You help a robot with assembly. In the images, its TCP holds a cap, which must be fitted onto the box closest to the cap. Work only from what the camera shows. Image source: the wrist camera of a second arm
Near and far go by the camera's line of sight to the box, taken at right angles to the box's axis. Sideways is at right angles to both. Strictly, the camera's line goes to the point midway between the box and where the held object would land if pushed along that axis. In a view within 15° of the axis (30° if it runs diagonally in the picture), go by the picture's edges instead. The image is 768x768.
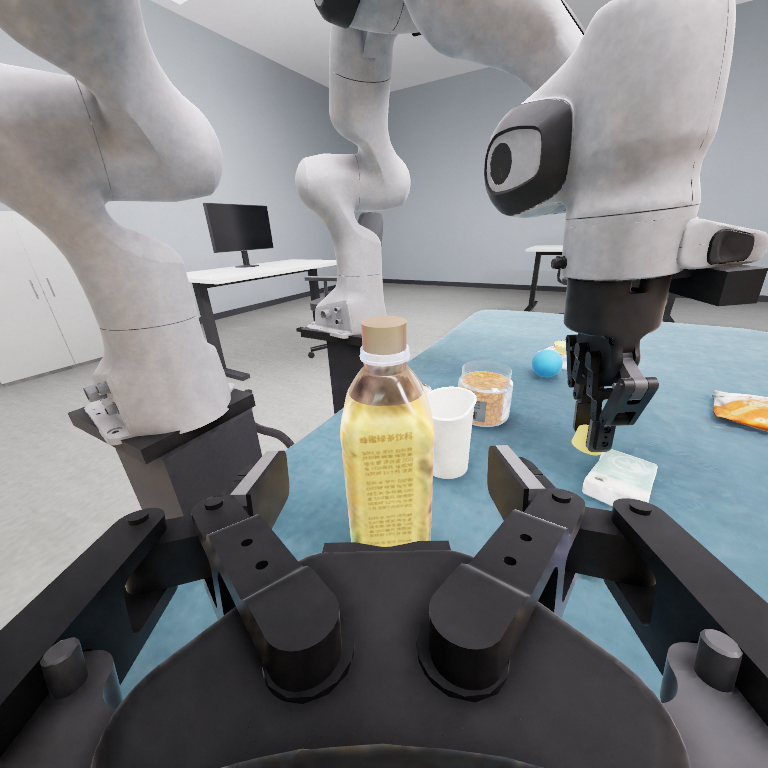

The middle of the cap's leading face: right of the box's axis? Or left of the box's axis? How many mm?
left, 36.6 mm

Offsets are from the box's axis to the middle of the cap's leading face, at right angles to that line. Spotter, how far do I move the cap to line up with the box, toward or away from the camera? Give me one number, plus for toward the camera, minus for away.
+11.9 mm

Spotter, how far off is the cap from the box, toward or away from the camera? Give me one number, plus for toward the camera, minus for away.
-11.9 mm

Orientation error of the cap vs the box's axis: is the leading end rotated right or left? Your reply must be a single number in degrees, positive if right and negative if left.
-9

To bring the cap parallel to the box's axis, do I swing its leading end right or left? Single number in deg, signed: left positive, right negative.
-9
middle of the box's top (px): (623, 470)
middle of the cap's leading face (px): (586, 446)
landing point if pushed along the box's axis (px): (584, 452)
